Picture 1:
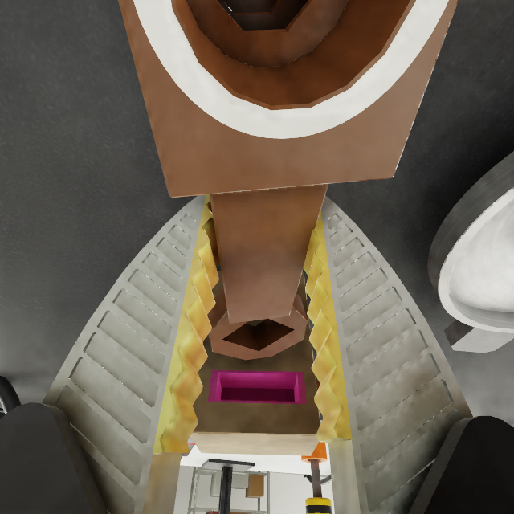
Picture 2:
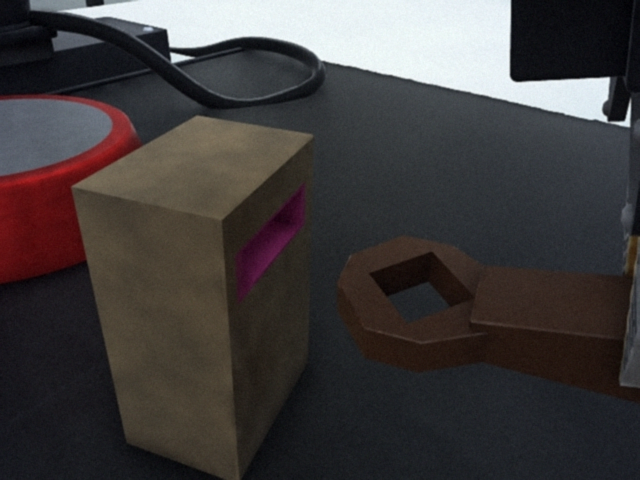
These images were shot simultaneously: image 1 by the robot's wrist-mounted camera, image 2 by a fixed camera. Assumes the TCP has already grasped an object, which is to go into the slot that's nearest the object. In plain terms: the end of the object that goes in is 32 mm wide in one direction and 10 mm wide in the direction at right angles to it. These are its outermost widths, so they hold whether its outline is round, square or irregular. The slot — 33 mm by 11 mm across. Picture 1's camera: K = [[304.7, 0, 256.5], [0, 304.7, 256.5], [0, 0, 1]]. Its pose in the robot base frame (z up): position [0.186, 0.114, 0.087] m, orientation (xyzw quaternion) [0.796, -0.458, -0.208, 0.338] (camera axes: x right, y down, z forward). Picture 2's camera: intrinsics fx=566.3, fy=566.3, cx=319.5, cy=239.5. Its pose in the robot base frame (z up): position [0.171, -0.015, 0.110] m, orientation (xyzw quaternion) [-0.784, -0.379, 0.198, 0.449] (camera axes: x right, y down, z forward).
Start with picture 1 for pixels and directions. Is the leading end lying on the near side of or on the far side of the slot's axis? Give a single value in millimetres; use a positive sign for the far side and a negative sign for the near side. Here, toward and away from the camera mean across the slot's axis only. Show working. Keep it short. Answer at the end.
Picture 1: leading end at (256, 346), slot at (257, 386)
Picture 2: leading end at (343, 283), slot at (274, 237)
Let g be the gap along the axis, d the offset away from picture 1's camera, and s the offset to the right in picture 1
s ≈ 0.0 mm
In picture 1 it looks 14.1 mm out along the axis: 0.35 g + 0.94 d = 14.1
In picture 2 it looks 18.3 mm out along the axis: 0.93 g + 0.21 d - 0.29 s = 18.3
Solving: g = 17.8 mm, d = 8.4 mm
So: 8.4
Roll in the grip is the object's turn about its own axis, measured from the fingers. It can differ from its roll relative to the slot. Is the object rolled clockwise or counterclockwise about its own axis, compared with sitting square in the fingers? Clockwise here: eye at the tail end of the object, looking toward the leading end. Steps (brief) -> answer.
Across its leading end, its midline runs from (239, 348) to (274, 343)
Square in the fingers, that would run from (239, 345) to (274, 346)
So it's rolled about 10° counterclockwise
So: Counterclockwise
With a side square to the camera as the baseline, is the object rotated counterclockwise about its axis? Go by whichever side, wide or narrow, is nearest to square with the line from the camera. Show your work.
Across its leading end, its midline runs from (239, 348) to (274, 343)
Square to the camera, that would run from (239, 346) to (274, 346)
So it's rolled about 8° counterclockwise
So: Yes
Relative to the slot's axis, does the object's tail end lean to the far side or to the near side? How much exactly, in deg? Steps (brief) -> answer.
If it were straight, the object would be seen about 27° from end-on
It's seen about 27° from end-on
Its tail end leans 27 - 27 = 0°
So: 0°
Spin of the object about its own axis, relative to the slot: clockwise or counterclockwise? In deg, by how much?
Counterclockwise, 10°
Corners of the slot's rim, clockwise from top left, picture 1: (218, 372), (297, 373), (299, 401), (215, 399)
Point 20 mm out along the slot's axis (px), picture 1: (257, 365)
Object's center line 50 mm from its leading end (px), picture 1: (256, 256)
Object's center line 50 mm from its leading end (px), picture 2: (567, 336)
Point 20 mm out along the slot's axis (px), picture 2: (354, 255)
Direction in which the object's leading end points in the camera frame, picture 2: [-0.94, -0.20, 0.29]
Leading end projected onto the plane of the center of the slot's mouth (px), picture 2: (275, 266)
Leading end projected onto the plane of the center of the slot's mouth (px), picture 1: (257, 366)
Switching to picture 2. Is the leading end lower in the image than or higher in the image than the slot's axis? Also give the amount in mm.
Lower, 6.8 mm
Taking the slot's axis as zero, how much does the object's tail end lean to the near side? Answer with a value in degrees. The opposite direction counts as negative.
0
